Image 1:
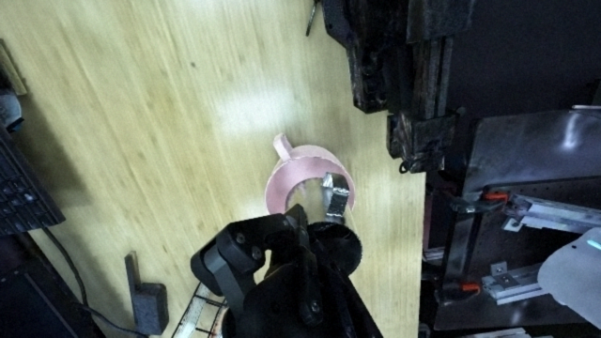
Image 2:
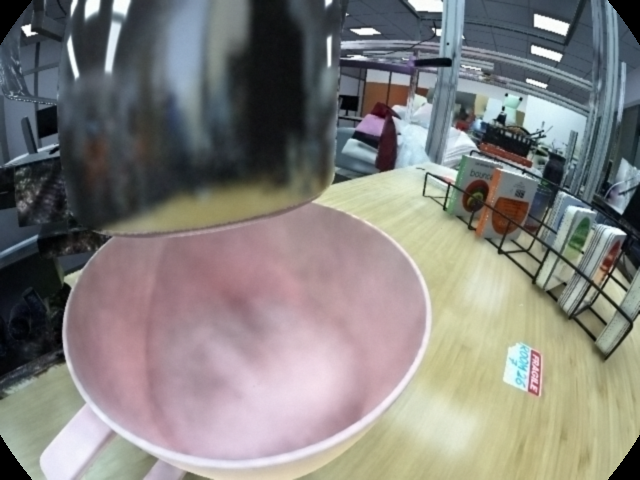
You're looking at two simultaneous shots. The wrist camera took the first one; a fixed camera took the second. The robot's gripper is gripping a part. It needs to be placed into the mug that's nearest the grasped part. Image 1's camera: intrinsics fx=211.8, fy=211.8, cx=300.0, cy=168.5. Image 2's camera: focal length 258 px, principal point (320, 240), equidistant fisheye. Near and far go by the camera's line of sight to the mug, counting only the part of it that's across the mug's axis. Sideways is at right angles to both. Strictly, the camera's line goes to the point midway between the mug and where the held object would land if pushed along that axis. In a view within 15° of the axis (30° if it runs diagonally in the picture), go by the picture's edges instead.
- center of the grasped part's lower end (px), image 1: (315, 205)
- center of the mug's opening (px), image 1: (310, 199)
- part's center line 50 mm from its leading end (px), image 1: (319, 230)
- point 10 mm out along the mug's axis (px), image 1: (310, 203)
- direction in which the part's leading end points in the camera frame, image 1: [-0.01, -0.34, 0.94]
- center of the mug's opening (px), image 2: (238, 262)
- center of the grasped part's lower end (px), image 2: (200, 175)
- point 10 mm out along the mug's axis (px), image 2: (235, 235)
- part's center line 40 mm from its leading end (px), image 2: (200, 35)
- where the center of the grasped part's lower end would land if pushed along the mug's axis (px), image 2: (210, 260)
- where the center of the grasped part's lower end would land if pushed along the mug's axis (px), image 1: (314, 194)
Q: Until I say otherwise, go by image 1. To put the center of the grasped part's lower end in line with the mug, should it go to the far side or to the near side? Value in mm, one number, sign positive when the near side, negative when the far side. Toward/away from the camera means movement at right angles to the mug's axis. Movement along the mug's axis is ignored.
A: -7.1
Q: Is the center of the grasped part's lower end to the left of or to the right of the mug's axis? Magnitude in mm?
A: right, 6.6 mm
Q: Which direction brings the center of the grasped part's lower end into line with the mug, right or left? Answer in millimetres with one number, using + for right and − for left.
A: -6.6
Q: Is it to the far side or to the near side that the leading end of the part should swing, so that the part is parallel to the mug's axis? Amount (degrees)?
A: 0 deg
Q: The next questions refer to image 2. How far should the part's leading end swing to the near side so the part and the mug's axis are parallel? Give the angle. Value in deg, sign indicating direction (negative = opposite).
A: 0
